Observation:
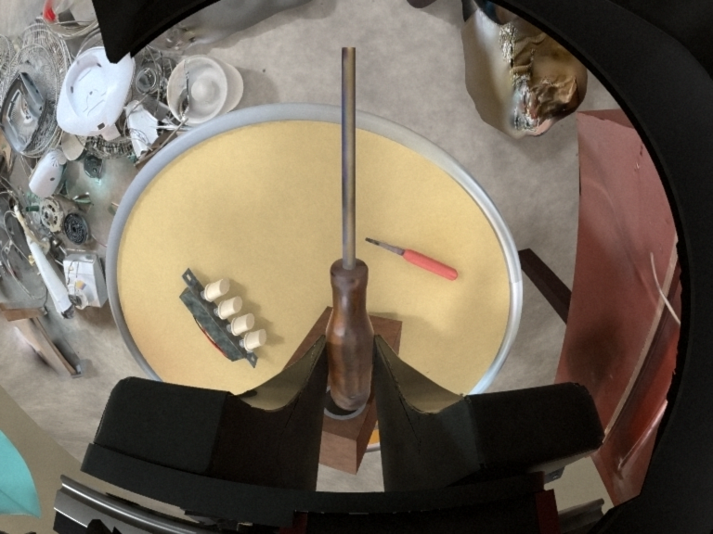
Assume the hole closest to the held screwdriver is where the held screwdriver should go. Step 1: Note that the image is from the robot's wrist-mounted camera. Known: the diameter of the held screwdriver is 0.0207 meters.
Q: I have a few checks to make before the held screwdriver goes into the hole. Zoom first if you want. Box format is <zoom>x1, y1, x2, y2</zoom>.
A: <zoom>260, 270, 430, 440</zoom>
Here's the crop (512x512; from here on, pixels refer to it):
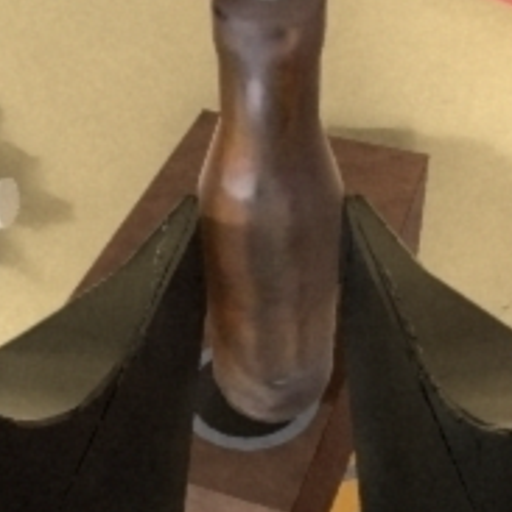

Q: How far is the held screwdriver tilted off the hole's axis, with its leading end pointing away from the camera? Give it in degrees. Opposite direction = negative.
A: +4

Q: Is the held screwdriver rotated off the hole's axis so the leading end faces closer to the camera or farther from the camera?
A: farther

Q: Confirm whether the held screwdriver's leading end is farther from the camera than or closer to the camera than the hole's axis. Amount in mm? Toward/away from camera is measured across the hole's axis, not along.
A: closer, 2.1 mm

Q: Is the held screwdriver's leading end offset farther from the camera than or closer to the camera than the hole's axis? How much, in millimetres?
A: closer, 2.1 mm

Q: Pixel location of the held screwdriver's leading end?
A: (272, 384)

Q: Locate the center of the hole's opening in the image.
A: (248, 392)

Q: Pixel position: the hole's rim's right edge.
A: (306, 390)

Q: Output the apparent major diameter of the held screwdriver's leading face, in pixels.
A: 101 px

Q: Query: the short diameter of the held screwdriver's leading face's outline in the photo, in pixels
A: 81 px

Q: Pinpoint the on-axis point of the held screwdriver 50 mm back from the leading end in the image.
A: (270, 190)

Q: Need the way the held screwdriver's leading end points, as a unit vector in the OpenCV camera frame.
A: [-0.01, 0.84, 0.54]

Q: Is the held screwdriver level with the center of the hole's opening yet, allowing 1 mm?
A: no

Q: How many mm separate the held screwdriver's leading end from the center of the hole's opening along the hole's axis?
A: 4.9 mm

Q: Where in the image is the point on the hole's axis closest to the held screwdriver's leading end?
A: (247, 376)

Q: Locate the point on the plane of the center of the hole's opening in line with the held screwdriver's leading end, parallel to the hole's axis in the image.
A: (272, 400)
